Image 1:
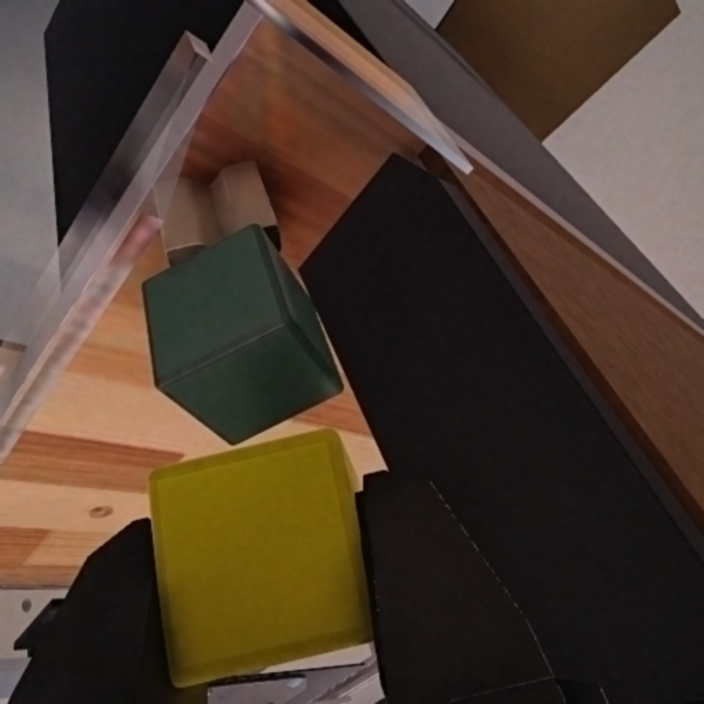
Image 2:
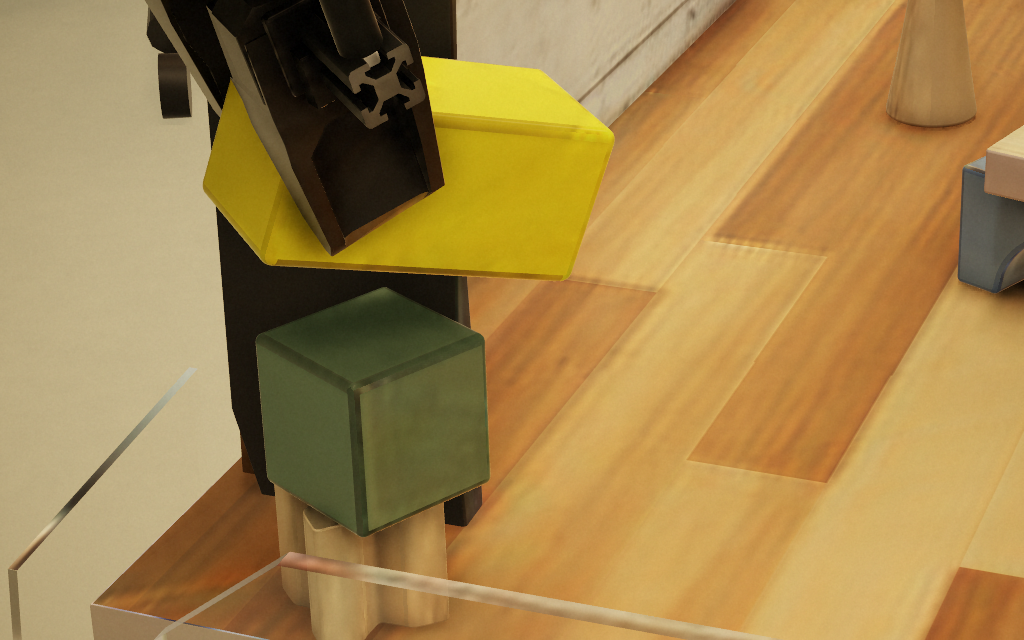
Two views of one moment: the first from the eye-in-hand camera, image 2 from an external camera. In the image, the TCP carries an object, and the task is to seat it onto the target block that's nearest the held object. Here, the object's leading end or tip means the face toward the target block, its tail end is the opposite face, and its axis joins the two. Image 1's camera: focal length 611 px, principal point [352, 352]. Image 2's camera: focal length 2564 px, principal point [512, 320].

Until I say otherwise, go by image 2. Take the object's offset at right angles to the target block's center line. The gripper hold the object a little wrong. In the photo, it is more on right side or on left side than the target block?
Right side

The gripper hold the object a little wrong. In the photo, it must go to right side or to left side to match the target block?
Left side

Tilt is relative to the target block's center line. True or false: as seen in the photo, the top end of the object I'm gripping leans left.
False

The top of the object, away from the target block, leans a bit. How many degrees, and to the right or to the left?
19° to the right

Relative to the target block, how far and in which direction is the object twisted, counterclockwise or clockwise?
It's twisted 12° clockwise.

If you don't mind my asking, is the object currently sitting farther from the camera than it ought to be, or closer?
farther

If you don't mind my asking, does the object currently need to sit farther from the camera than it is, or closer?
closer

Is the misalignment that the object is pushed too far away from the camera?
Yes
